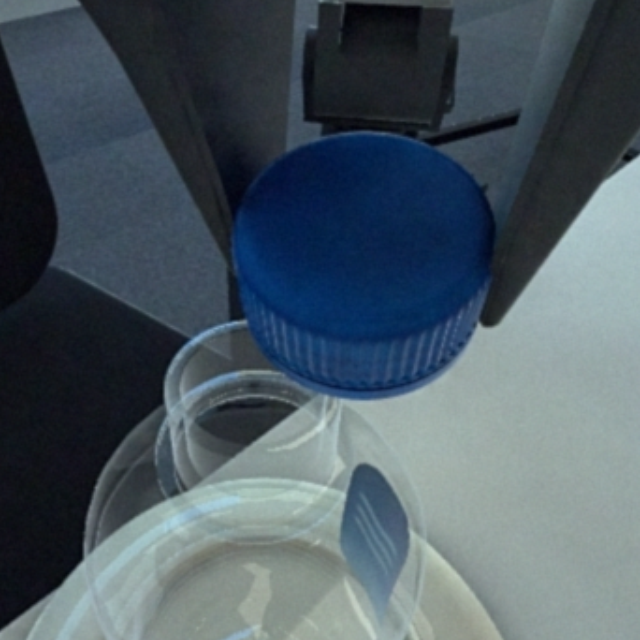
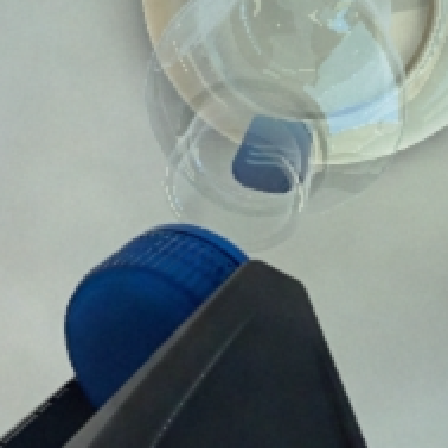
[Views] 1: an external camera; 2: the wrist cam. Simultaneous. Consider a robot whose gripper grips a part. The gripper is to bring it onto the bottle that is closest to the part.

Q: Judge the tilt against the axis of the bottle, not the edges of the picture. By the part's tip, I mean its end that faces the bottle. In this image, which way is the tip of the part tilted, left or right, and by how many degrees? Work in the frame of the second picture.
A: Right, 15 degrees

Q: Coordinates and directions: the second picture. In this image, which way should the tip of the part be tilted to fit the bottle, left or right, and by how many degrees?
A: Left, 15 degrees

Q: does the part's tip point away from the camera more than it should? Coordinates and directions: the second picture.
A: yes

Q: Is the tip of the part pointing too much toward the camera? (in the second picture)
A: No

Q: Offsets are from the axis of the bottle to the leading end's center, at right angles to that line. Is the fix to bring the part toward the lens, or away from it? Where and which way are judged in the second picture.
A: Toward the lens, 15 mm.

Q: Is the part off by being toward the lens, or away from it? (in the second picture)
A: Away from the lens, 15 mm.

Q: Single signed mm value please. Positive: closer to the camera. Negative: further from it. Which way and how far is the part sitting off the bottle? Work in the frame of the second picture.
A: -15
